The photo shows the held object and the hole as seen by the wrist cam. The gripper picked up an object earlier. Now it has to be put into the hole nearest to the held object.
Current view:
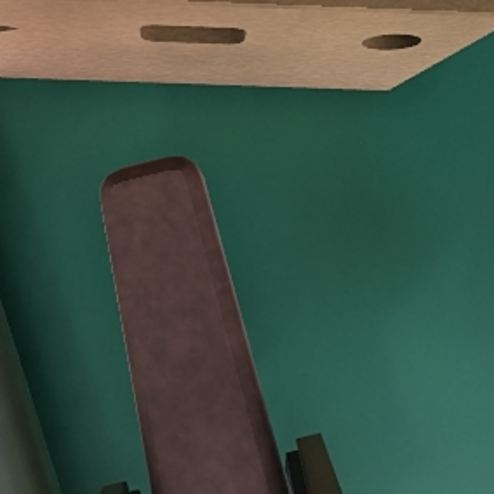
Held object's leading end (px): (146, 162)
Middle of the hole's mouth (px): (192, 35)
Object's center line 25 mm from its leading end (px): (178, 307)
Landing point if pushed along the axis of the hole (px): (152, 40)
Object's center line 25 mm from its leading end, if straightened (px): (139, 312)
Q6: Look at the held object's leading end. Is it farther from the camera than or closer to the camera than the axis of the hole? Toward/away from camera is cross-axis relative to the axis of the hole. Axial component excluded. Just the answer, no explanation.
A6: Farther
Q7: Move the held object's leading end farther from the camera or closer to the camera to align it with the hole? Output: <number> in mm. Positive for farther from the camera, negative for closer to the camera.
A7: -4.6
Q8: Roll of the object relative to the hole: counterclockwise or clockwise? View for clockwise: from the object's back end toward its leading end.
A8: Counterclockwise
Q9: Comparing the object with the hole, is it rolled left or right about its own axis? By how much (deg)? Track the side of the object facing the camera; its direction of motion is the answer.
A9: 7° left
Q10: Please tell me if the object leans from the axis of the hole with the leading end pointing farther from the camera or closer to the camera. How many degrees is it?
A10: 1° closer
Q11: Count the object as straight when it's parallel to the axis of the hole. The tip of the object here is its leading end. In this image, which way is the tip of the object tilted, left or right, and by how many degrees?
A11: Left, 15 degrees
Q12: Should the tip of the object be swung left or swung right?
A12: It should be swung right.
